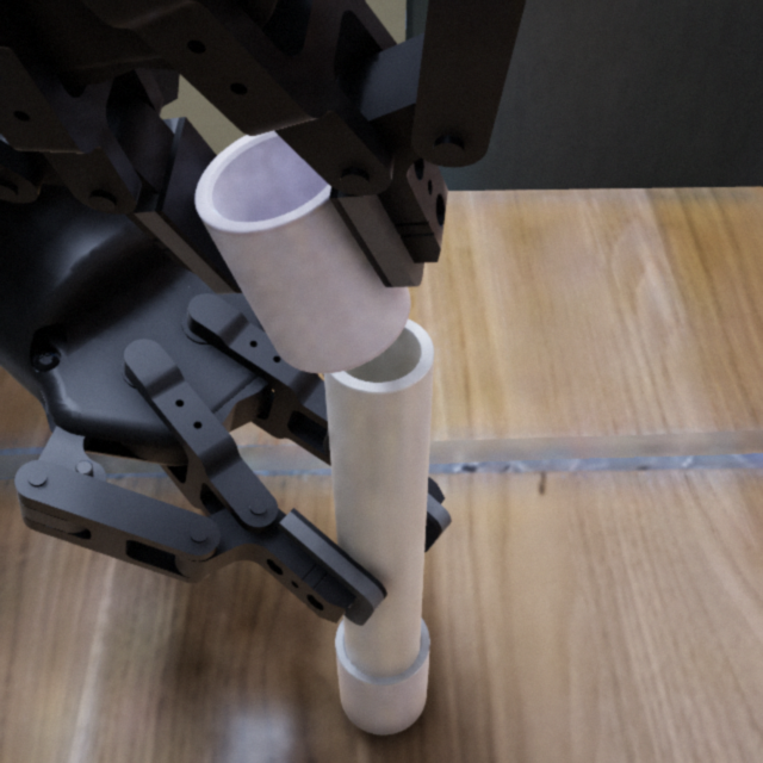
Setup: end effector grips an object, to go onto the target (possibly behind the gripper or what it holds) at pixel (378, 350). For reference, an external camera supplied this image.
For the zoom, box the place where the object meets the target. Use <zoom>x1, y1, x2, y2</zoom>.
<zoom>130, 90, 530, 490</zoom>
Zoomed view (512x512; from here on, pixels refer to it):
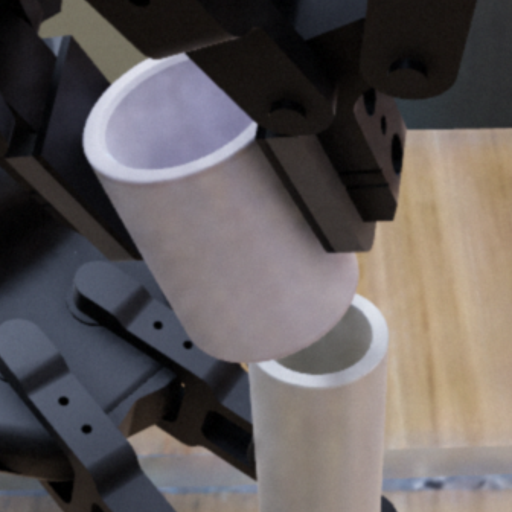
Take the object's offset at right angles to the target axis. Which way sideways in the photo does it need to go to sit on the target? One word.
right
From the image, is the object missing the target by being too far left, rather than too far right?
Yes
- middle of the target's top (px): [317, 333]
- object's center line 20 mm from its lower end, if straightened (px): [266, 205]
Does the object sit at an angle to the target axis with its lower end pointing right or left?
right
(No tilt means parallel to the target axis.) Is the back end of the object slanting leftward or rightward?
It slants leftward.
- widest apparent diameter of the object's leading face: 185 px
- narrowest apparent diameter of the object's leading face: 127 px
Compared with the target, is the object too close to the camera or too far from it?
Too far
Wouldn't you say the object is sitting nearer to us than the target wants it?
No
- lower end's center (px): [270, 291]
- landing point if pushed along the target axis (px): [271, 327]
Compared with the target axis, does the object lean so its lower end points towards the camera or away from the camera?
away
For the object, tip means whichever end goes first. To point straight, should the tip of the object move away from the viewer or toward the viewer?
toward
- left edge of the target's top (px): [245, 335]
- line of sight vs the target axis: 45.0 deg
